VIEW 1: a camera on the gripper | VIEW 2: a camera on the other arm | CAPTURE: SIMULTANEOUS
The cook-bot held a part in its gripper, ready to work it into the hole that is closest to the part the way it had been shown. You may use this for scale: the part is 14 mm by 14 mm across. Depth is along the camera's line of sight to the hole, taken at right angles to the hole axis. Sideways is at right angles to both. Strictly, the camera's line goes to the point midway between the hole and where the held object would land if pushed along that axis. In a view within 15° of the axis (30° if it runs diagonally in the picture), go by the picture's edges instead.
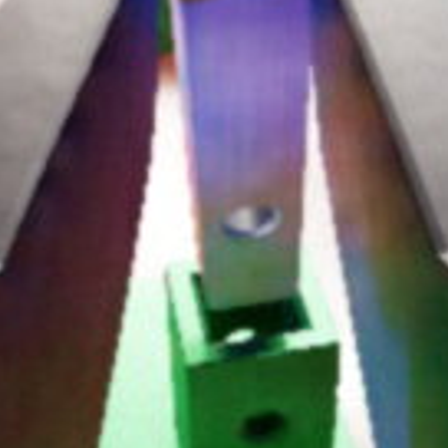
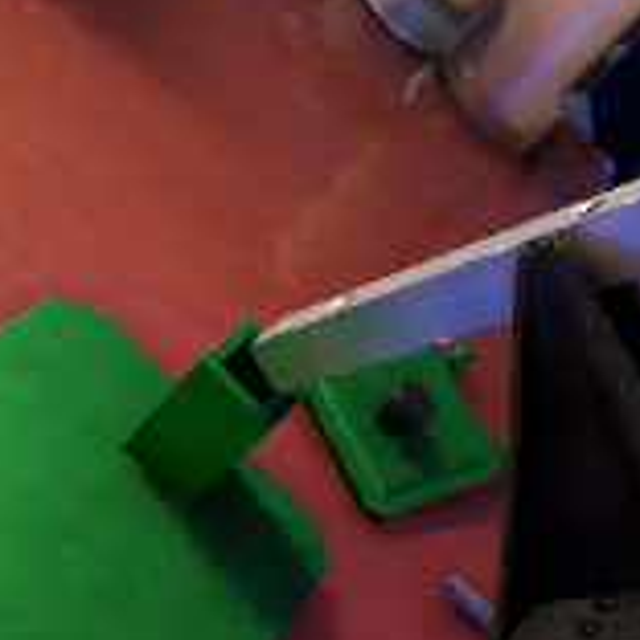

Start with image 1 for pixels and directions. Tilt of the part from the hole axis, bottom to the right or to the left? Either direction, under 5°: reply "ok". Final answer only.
ok
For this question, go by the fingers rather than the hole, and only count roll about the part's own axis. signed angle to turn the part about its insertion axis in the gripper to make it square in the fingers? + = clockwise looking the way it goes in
+10°
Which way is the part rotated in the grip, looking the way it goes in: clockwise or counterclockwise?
counterclockwise
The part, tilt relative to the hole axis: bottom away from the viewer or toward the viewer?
Away
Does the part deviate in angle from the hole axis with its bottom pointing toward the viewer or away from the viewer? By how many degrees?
19° away
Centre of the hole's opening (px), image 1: (249, 301)
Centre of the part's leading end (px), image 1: (245, 270)
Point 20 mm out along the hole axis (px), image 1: (248, 207)
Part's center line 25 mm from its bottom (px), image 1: (243, 187)
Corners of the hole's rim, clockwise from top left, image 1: (192, 274), (287, 261), (309, 327), (208, 343)
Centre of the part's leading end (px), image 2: (274, 358)
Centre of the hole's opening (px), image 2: (260, 371)
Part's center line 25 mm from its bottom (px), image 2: (349, 331)
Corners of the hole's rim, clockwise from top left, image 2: (221, 363), (253, 335), (296, 379), (268, 409)
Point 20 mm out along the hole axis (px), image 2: (304, 327)
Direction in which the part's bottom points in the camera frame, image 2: [-0.79, 0.14, 0.60]
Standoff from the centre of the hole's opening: 7.0 mm
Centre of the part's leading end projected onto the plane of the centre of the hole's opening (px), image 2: (259, 373)
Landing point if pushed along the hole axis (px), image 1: (245, 301)
